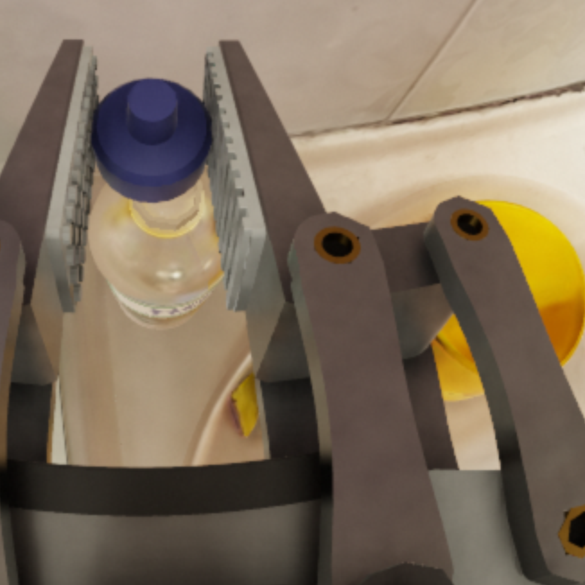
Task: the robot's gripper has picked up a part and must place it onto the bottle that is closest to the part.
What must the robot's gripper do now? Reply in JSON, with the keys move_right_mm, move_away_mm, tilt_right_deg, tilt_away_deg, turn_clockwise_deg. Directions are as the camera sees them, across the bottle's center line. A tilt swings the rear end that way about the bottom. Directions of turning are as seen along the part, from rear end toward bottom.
{"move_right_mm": 4.4, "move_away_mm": 1.3, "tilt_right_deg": -1, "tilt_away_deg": 0, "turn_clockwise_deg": 0}
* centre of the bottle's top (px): (167, 191)
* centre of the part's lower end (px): (151, 149)
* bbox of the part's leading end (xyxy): [94, 100, 207, 203]
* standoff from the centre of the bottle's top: 30.9 mm
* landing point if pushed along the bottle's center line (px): (151, 195)
